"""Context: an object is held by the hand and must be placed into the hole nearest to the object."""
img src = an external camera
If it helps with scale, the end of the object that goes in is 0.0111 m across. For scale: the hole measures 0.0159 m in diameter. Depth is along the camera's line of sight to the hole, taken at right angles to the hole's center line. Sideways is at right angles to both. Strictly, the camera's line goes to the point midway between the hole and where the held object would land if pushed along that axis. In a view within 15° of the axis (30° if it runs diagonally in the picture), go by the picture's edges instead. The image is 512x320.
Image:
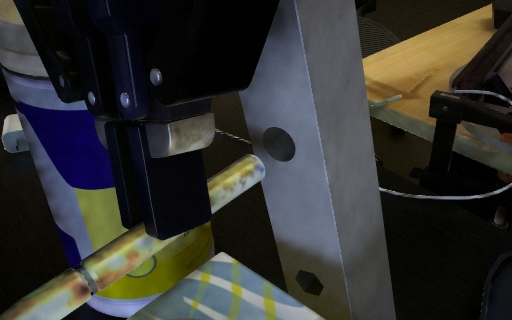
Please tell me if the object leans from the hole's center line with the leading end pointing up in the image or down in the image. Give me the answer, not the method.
down

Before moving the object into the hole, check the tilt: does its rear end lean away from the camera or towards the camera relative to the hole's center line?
away

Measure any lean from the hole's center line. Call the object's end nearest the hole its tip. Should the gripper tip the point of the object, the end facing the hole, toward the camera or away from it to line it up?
Away from it

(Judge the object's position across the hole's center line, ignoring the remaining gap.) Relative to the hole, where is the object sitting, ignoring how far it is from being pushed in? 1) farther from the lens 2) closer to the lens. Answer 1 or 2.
2
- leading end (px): [256, 165]
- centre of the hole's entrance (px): [278, 144]
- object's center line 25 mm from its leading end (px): [207, 198]
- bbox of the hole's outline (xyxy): [262, 126, 295, 161]
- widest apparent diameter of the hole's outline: 39 px
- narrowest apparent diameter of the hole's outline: 28 px
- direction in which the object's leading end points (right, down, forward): [0.69, -0.45, 0.57]
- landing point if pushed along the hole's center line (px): [281, 143]
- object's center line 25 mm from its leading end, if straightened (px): [216, 200]
